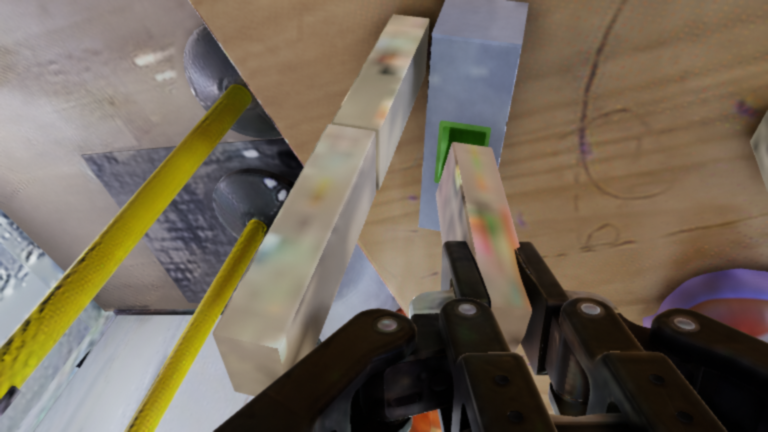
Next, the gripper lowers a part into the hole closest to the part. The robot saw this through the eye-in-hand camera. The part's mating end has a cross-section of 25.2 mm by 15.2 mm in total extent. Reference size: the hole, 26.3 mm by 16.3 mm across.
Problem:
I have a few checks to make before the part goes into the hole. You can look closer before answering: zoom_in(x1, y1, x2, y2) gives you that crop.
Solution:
zoom_in(320, 100, 540, 320)
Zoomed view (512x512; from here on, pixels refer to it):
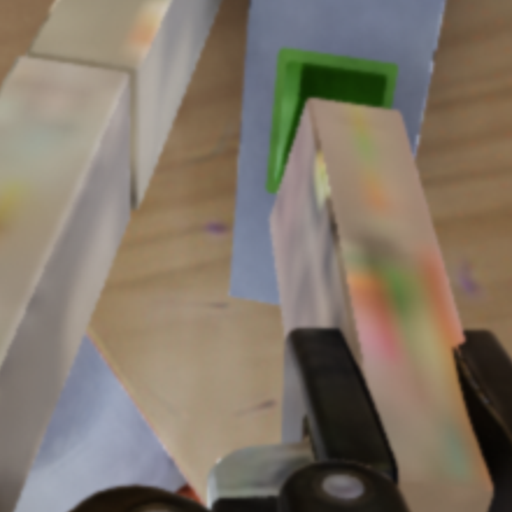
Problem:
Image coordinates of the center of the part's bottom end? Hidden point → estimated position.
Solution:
[332, 166]
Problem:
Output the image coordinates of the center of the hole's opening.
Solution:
[328, 131]
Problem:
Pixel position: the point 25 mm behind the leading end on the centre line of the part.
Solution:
[351, 270]
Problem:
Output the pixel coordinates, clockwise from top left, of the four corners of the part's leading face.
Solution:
[307, 94], [401, 109], [355, 232], [268, 219]
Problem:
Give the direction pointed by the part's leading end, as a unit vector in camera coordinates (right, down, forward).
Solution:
[0.00, -0.66, 0.75]
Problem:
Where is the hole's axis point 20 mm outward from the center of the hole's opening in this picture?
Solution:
[309, 209]
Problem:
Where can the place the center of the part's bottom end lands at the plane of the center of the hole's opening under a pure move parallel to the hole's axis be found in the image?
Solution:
[342, 123]
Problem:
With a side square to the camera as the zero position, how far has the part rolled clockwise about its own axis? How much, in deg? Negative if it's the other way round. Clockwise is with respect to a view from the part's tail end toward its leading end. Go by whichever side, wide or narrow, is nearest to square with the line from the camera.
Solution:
23.8
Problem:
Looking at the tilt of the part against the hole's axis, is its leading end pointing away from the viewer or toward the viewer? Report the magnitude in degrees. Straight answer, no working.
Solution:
4.6° away
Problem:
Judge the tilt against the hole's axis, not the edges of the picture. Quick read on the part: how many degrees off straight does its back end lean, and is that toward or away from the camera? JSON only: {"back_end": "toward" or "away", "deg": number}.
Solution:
{"back_end": "toward", "deg": 4.6}
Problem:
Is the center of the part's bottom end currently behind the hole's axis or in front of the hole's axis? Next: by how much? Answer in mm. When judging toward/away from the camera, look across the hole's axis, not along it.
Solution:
2 mm in front
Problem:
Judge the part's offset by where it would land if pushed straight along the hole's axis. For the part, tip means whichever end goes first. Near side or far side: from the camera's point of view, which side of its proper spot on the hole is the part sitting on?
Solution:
Near side
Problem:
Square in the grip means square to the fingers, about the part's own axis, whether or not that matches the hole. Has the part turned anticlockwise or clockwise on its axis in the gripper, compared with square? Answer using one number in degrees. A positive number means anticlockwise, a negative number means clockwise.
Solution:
-8.8
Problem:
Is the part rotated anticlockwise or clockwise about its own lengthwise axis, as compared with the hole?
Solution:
clockwise
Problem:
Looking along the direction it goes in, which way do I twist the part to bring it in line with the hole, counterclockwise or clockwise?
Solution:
Twist it 9.6° counterclockwise.
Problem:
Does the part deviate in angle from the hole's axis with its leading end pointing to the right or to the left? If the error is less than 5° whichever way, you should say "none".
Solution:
left
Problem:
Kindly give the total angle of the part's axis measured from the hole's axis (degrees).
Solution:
14.8
